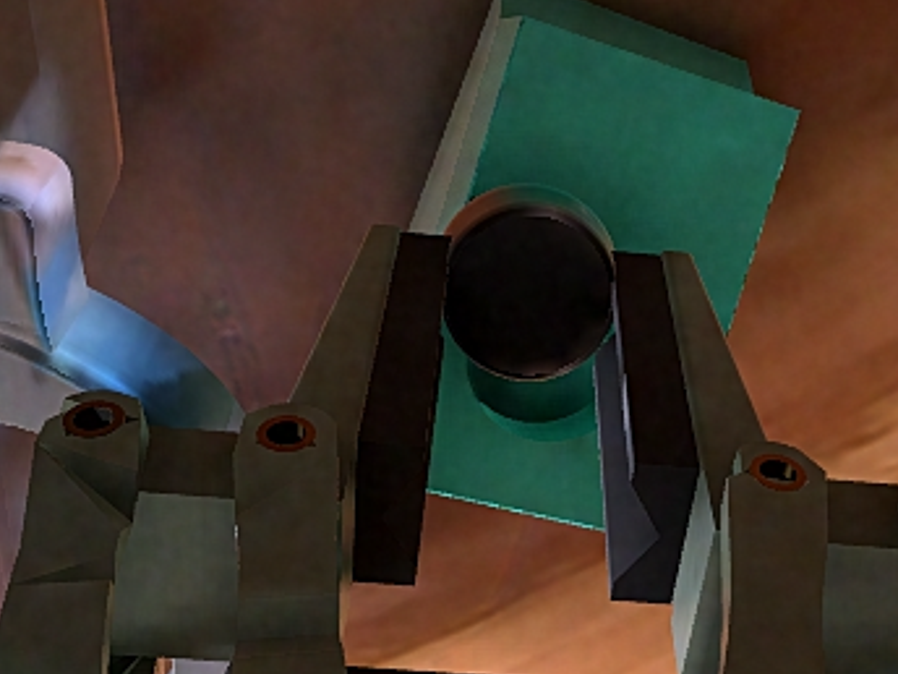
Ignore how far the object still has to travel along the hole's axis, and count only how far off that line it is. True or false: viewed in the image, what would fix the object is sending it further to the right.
True

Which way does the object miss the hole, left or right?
left

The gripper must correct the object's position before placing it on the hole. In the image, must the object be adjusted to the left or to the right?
To the right

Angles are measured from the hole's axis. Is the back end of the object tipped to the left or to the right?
left

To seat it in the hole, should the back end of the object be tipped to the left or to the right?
right

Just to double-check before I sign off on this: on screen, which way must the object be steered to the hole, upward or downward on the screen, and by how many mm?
Downward, 17.6 mm

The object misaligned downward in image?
No

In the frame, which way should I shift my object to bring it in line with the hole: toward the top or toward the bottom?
bottom
